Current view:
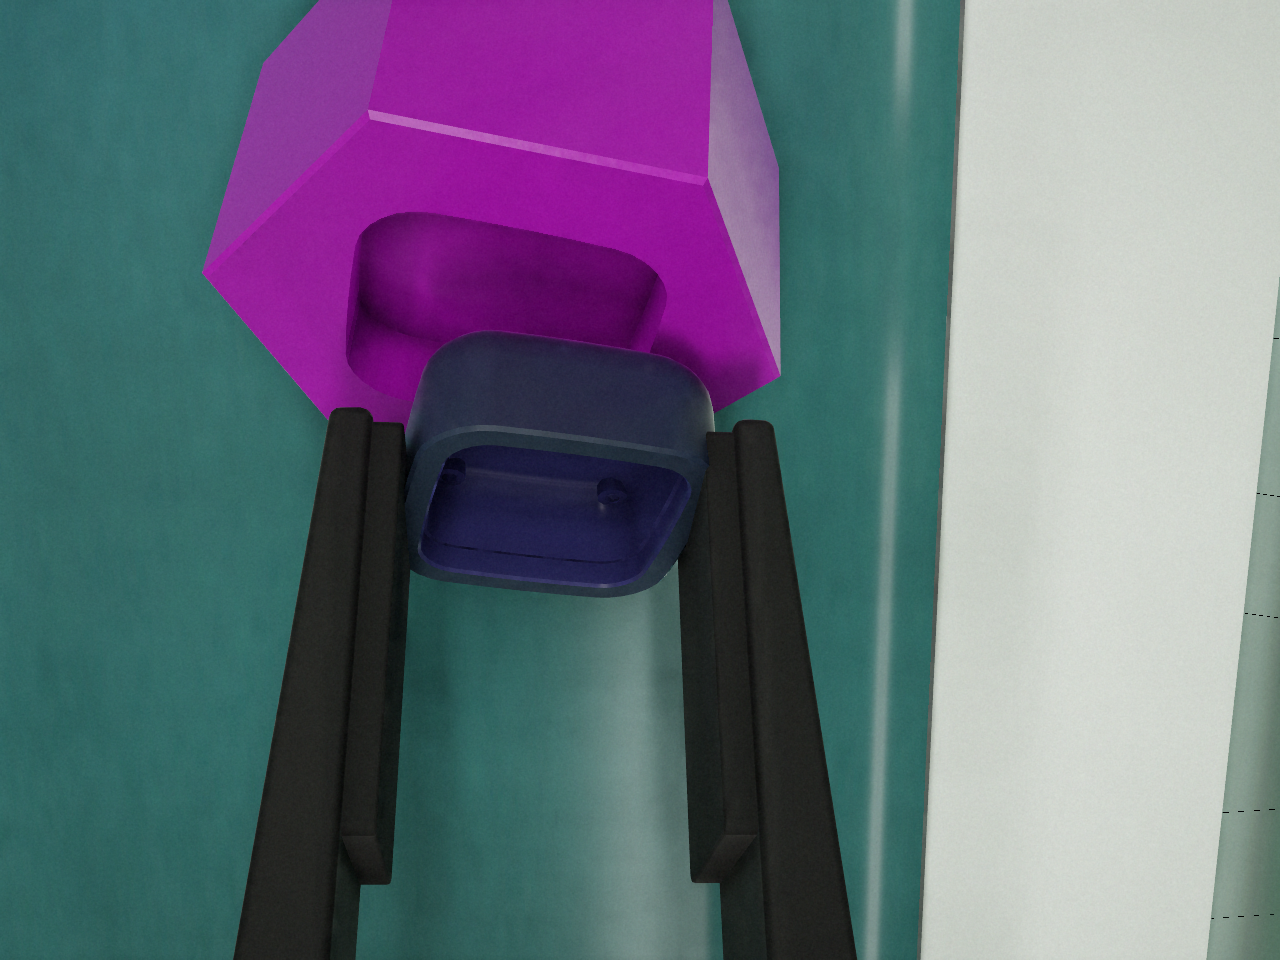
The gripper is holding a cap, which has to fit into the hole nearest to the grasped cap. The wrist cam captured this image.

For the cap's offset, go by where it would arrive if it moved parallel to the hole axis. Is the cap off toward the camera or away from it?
away

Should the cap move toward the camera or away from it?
toward

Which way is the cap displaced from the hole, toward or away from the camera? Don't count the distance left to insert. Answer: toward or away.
away

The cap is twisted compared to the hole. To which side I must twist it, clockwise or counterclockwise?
Counterclockwise

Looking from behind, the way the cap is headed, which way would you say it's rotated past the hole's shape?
Clockwise.

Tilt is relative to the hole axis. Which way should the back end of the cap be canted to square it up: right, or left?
It should be canted left.

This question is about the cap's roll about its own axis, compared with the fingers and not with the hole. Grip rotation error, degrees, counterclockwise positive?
-10°

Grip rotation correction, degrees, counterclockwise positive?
+10°

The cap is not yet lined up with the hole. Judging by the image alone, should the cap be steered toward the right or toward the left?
Toward the left
